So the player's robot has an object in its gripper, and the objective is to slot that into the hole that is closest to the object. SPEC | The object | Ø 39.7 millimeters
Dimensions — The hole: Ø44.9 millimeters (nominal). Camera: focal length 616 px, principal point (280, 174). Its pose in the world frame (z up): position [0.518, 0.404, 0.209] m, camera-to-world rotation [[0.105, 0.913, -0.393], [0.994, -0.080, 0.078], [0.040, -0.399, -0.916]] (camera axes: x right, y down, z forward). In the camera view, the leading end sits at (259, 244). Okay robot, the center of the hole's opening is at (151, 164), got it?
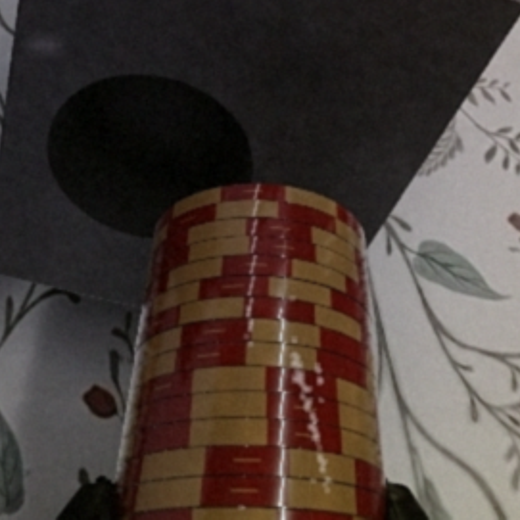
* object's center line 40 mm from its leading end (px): (251, 475)
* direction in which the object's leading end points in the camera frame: [0.01, -0.80, 0.60]
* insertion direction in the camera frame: [-0.01, -0.61, 0.79]
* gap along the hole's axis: 25.0 mm
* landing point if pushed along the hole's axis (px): (262, 165)
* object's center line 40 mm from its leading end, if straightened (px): (254, 448)
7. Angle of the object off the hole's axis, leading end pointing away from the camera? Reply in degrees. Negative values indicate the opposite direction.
-15
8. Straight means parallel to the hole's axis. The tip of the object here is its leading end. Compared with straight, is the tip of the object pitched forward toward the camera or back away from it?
The tip is pitched forward toward the camera.
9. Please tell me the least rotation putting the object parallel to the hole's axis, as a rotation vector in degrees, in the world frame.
[-2, -15, 0]
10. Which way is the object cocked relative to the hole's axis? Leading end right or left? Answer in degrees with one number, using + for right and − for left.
-2
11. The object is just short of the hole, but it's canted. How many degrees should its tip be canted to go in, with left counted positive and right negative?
-2°
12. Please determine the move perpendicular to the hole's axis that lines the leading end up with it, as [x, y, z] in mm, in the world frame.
[-2.6, -24.3, -0.6]
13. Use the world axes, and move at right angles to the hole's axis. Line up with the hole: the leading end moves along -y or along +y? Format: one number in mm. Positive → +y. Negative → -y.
-24.3
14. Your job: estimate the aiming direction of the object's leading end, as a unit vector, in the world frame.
[-0.96, 0.12, -0.24]
